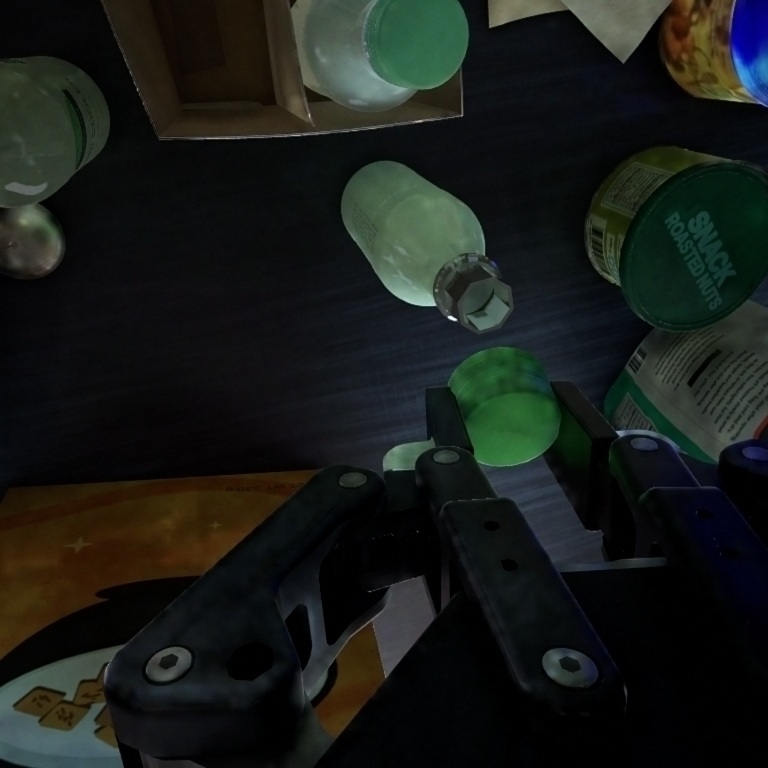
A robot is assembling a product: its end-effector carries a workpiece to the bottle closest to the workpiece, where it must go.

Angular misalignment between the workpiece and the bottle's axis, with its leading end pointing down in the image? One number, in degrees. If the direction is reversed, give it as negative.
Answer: -11

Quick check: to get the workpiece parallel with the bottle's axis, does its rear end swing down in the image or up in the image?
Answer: Up

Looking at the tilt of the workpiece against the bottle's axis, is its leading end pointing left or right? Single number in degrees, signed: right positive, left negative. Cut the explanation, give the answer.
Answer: 9

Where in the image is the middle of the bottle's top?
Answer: [485, 306]

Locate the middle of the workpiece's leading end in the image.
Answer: [495, 384]

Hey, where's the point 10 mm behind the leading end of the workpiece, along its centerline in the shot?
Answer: [503, 409]

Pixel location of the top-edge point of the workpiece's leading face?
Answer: [501, 343]

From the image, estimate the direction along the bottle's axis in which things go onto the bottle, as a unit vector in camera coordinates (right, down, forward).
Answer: [-0.22, -0.45, 0.87]

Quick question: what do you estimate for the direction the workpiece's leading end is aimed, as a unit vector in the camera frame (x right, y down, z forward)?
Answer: [-0.07, -0.62, 0.78]

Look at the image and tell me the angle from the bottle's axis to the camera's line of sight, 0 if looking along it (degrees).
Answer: 30

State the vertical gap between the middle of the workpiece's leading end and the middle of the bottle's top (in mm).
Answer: 55

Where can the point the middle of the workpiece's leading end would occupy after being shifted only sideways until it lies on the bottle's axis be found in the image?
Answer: [559, 378]

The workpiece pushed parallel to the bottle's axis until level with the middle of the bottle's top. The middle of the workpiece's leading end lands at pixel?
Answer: [434, 309]
